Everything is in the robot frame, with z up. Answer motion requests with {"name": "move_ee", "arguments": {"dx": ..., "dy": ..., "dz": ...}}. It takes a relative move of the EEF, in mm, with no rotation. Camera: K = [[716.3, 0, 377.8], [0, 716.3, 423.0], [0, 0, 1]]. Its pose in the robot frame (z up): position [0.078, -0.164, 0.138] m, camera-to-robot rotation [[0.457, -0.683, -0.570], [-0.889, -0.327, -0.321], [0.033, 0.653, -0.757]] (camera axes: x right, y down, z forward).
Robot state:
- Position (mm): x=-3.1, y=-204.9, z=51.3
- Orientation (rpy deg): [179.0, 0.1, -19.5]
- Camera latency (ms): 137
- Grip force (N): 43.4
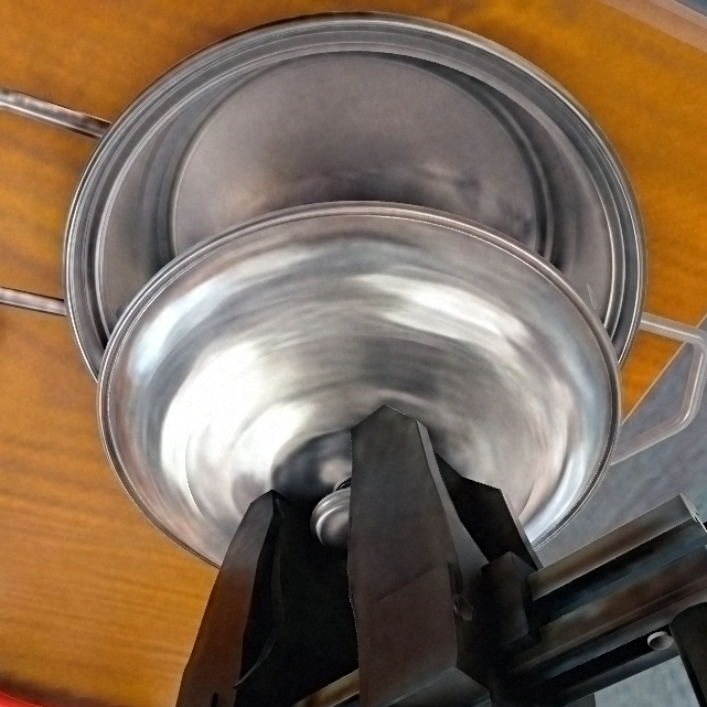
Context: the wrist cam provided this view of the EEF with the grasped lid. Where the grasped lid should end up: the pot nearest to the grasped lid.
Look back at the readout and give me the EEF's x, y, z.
x=-3.1, y=-204.9, z=51.3
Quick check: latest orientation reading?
[179.0, 0.1, -19.5]
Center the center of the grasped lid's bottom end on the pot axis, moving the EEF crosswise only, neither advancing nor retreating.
{"name": "move_ee", "arguments": {"dx": 17.2, "dy": 9.4, "dz": 0.0}}
